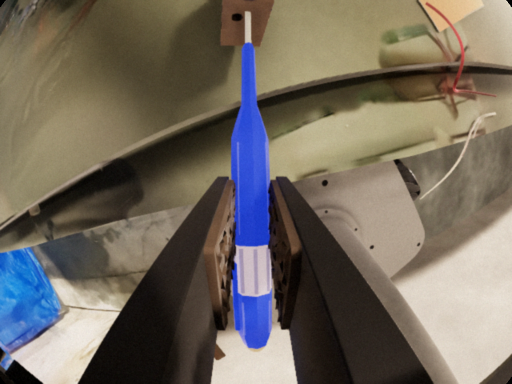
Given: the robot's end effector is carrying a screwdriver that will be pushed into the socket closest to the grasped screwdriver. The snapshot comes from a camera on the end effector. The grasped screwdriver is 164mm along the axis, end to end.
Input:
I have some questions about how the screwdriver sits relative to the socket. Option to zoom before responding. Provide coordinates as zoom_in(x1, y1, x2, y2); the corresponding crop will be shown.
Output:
zoom_in(200, 0, 300, 100)
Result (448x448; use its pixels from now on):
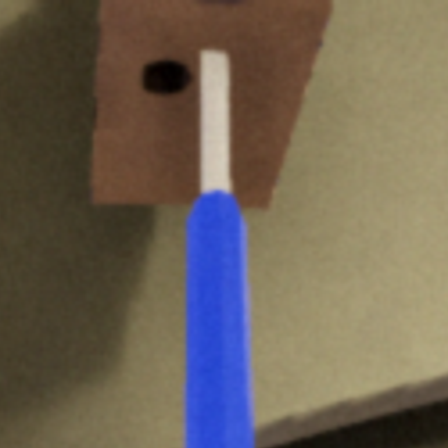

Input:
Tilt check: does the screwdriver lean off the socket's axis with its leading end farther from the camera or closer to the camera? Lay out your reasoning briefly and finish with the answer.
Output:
Leading end at (214, 51)
50 mm back along its center line: (218, 376)
If it were straight, that would be at (224, 389)
The difference has a component of 12.3 px closer to the camera
At about 4.83 px/mm, that's 12.3 / 4.83 = 2.5 mm
Its rear end leans asin(2.5 / 50) = 3° that way, so its leading end points farther from the camera
Final answer: Farther

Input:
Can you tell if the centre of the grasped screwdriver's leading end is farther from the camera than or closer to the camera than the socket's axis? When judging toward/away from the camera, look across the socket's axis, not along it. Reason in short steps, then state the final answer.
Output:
Leading end at (214, 51), socket at (164, 77)
Gap along the axis ≈ 0.4 mm
Pushed straight in, it lands at (214, 49)
Its miss has a component of 26.8 px closer to the camera
Scale that way ≈ 5.47 px/mm
Offset = 26.8 / 5.47 = 4.9 mm
Final answer: Closer

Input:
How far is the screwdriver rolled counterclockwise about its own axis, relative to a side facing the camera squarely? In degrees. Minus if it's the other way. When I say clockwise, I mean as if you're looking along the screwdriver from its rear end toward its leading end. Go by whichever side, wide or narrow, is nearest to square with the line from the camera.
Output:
-8

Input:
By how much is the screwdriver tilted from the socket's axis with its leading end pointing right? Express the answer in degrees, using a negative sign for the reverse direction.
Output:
1

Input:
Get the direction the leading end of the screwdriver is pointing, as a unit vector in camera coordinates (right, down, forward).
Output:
[-0.03, -1.00, 0.06]

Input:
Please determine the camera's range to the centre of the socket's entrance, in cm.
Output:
13.3 cm

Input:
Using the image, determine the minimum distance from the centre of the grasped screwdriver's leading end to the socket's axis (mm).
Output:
7.7 mm
